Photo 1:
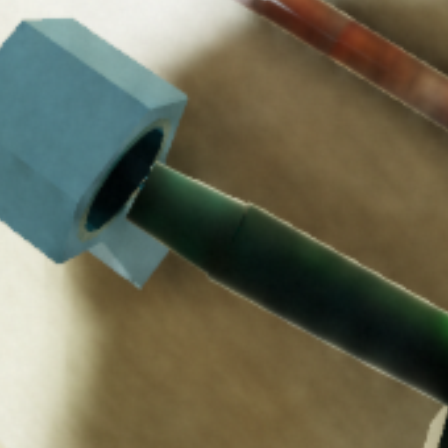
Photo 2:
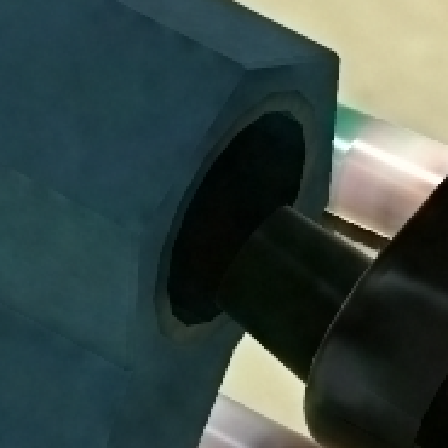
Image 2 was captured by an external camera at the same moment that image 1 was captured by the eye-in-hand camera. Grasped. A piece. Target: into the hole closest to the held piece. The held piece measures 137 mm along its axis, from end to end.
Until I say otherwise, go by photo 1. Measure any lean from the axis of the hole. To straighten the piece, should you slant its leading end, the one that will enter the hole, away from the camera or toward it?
away
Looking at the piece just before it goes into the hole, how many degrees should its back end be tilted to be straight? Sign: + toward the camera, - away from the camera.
+13°
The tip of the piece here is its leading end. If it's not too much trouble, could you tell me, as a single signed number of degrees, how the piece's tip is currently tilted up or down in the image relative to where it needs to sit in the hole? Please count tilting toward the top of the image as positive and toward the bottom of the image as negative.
-6°
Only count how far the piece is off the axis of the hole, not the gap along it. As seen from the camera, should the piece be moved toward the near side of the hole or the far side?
near
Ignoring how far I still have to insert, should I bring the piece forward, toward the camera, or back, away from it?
I should bring it forward.
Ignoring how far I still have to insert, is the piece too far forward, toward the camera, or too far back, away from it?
It's too far back.
